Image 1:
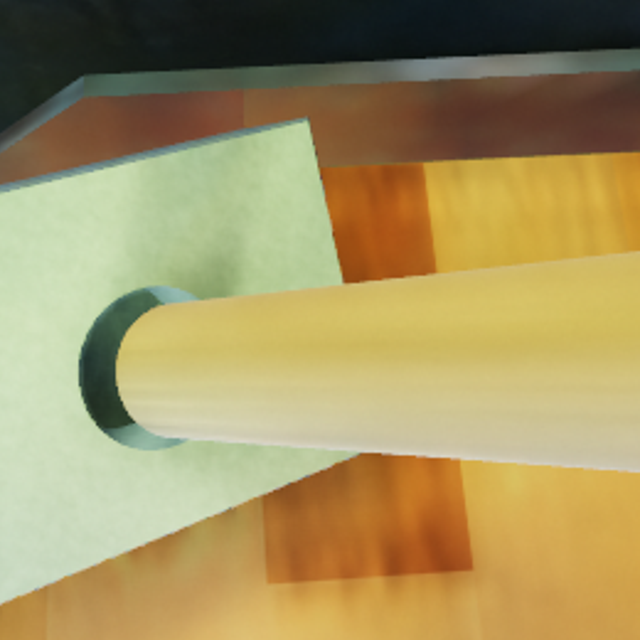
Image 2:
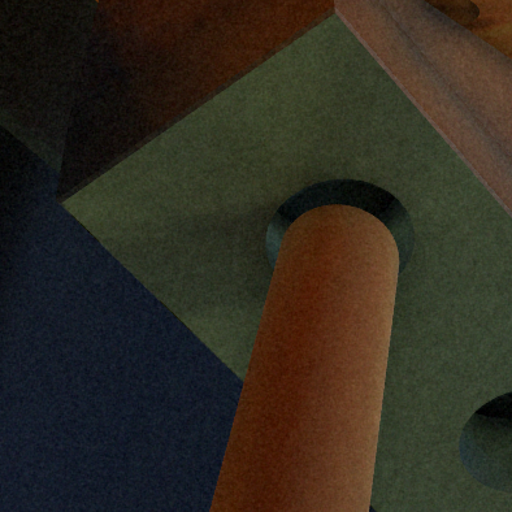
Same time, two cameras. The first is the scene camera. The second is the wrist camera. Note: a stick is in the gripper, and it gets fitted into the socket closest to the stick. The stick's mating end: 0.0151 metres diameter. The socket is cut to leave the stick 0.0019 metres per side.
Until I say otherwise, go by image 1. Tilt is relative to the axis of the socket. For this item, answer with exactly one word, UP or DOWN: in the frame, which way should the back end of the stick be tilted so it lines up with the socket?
DOWN
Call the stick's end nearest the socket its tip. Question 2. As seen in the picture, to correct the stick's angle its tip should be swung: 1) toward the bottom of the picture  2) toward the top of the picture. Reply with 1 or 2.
2
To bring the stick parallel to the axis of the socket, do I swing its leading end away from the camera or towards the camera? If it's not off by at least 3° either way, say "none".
Away
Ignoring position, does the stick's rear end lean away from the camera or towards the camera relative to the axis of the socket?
Away
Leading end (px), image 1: (173, 370)
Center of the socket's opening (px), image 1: (157, 368)
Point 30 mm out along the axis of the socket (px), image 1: (281, 405)
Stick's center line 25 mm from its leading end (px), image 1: (314, 370)
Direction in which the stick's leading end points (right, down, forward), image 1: [-0.62, 0.07, 0.78]
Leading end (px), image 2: (339, 256)
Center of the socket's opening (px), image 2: (340, 241)
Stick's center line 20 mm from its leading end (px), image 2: (323, 344)
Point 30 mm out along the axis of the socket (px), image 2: (358, 402)
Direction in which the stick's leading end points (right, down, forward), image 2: [0.12, -0.36, 0.93]
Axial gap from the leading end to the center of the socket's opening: 3.6 mm
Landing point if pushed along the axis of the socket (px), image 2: (337, 239)
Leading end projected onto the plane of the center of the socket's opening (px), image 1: (161, 366)
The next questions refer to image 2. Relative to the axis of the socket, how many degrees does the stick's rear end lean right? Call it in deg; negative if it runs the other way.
-8.3
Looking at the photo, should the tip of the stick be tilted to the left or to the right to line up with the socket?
To the left.
